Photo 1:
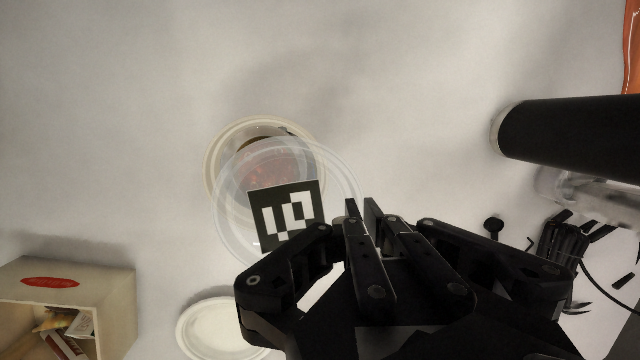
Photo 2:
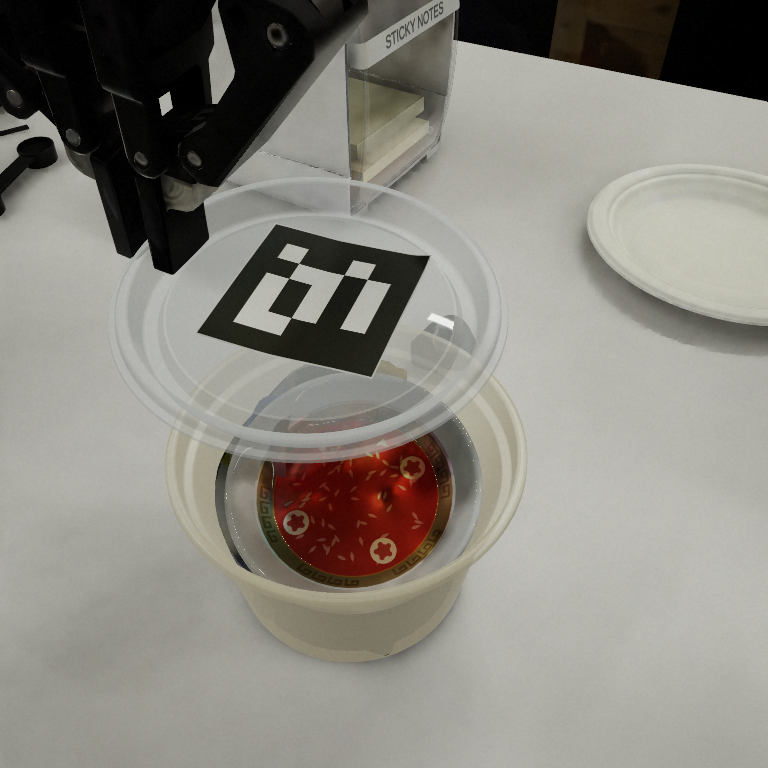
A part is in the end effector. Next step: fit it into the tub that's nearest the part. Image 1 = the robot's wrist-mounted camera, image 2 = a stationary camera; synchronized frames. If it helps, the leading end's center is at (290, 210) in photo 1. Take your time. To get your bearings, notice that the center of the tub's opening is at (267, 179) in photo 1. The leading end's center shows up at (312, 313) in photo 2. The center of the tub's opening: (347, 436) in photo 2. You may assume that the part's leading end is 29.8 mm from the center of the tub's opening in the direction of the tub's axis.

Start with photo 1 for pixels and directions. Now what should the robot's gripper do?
Tilt the part's back end 4° right, pivoting on its leading end. Shift the part 25.6 mm left and 10.2 mm towards the camera. Then guide it straight in.
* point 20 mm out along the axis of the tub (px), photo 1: (263, 187)
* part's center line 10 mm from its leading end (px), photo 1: (288, 216)
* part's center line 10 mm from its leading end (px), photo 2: (311, 290)
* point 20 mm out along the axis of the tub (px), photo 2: (345, 393)
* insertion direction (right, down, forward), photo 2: [-0.01, 0.69, 0.73]
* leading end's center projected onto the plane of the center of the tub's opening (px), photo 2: (317, 379)
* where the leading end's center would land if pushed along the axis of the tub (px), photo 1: (291, 196)
